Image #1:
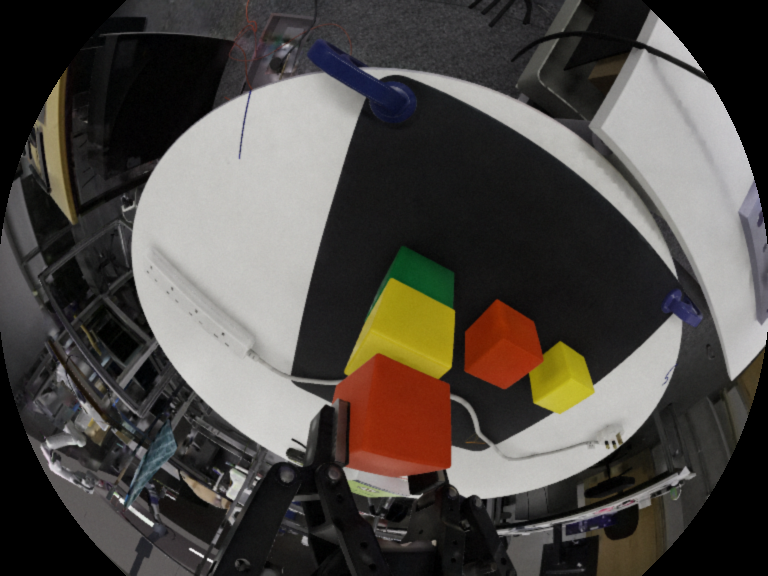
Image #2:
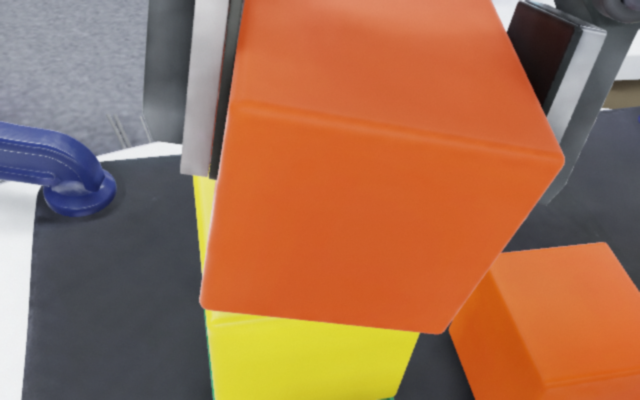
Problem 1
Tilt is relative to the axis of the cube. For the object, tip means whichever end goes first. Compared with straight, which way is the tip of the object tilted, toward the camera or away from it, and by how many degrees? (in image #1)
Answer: Toward the camera, 4°
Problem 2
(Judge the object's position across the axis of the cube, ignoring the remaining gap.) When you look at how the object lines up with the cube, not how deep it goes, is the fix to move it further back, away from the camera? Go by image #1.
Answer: No
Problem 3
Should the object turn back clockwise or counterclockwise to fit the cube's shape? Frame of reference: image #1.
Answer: counterclockwise
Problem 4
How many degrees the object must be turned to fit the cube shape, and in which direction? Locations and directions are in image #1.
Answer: 11° counterclockwise
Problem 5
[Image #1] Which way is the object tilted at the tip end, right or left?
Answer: Left
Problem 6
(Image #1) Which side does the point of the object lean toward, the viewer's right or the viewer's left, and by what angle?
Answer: The viewer's left, 8°
